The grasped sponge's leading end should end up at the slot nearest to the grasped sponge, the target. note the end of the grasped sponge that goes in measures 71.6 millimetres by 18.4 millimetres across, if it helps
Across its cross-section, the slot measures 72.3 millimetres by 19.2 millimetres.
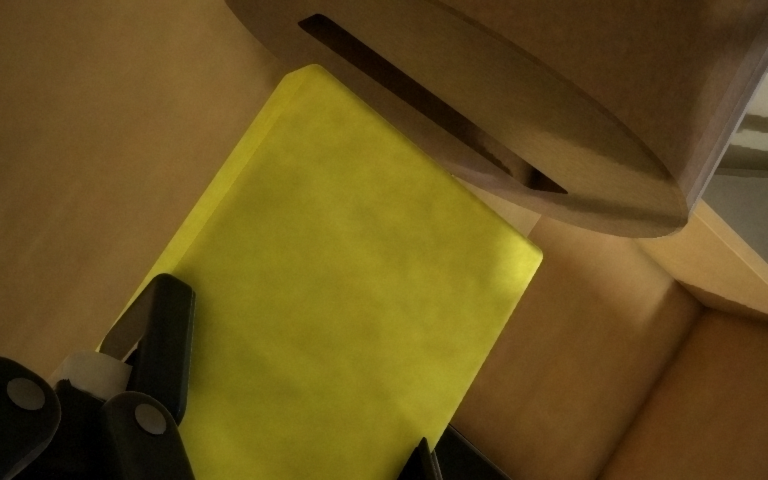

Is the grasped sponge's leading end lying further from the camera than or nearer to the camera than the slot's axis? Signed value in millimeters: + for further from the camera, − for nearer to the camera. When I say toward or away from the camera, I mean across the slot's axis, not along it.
0.0
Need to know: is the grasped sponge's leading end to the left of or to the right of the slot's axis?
right
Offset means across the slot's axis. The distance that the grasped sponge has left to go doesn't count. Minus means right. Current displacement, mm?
-3.0 mm
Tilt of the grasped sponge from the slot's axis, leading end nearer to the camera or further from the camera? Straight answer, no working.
further
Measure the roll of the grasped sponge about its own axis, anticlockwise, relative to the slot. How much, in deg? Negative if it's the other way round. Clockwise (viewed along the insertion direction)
-1
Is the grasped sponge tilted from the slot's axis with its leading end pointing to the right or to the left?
right
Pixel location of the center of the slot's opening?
(437, 111)
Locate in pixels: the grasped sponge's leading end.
(422, 164)
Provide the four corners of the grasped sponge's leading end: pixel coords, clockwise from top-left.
(287, 69), (316, 58), (550, 253), (506, 248)
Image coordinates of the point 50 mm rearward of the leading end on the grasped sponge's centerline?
(303, 354)
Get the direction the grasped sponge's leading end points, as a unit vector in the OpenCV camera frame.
[0.52, -0.83, 0.20]
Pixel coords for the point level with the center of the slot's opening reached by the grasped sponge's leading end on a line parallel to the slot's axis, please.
(449, 118)
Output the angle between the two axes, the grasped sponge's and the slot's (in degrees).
7 degrees
